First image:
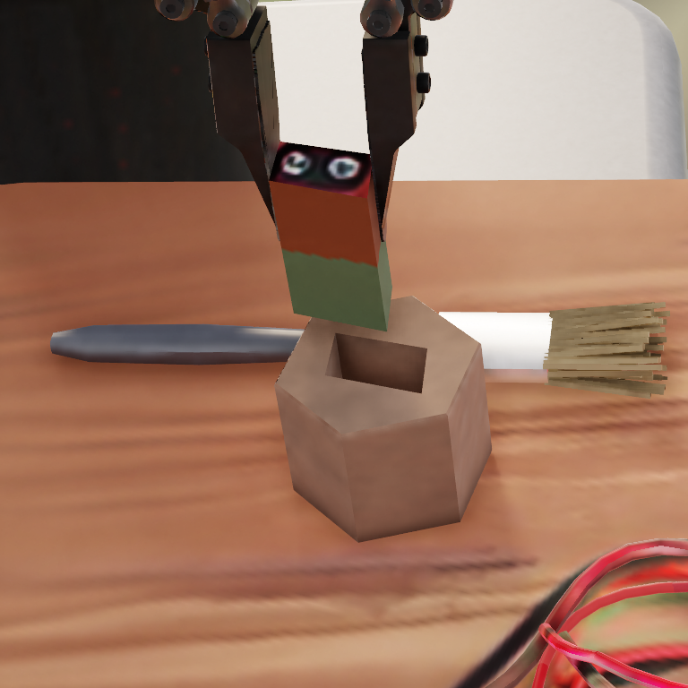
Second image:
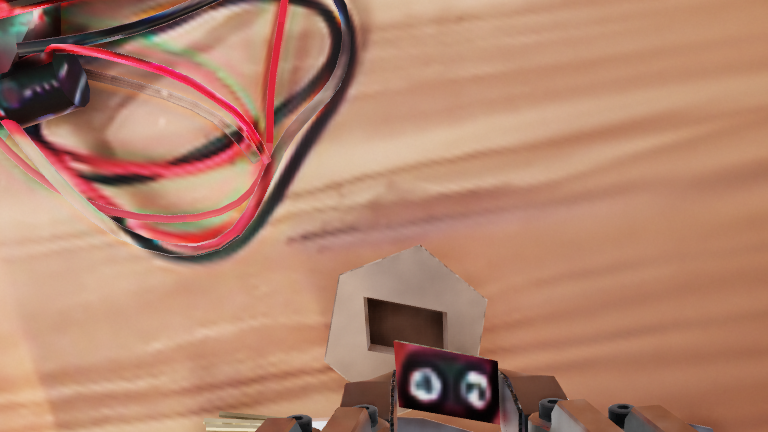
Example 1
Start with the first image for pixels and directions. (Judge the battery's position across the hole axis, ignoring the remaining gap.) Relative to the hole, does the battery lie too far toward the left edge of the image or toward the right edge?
It lies too far toward the left edge.
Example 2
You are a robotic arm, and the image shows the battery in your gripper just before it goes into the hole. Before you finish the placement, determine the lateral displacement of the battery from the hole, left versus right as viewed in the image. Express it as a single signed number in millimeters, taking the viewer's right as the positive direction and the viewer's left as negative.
-6 mm
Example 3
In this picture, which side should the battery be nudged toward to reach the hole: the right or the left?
It should be nudged toward the right.
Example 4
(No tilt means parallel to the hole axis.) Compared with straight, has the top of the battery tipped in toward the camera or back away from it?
It has tipped 4 degrees in toward the camera.
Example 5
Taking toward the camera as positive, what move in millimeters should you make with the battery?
15 mm
